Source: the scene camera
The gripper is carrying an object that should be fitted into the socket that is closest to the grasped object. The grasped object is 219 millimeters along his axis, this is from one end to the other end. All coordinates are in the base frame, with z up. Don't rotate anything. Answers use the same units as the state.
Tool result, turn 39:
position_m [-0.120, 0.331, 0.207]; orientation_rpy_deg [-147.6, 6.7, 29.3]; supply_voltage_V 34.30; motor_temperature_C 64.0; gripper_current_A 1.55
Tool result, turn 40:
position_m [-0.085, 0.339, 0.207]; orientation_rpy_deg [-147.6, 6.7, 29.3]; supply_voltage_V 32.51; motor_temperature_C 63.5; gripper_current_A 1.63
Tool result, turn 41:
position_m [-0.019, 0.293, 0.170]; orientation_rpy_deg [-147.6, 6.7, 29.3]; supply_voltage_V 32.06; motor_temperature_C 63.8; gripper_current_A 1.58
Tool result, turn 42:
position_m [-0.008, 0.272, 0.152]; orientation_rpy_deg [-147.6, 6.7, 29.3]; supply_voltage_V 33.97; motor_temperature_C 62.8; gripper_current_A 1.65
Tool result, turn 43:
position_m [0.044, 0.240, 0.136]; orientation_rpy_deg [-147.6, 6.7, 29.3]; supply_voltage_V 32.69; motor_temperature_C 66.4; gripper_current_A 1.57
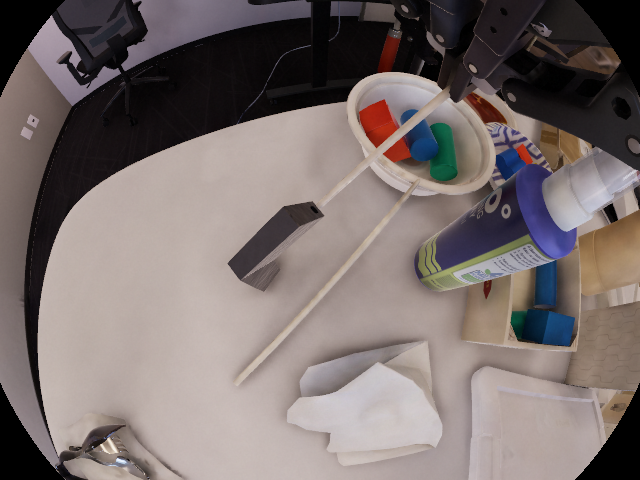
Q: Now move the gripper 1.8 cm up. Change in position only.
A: [0.000, 0.000, 0.018]
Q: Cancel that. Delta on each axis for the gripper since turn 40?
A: [0.129, -0.099, -0.071]
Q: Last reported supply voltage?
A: 32.69 V
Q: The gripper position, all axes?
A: [0.044, 0.240, 0.136]
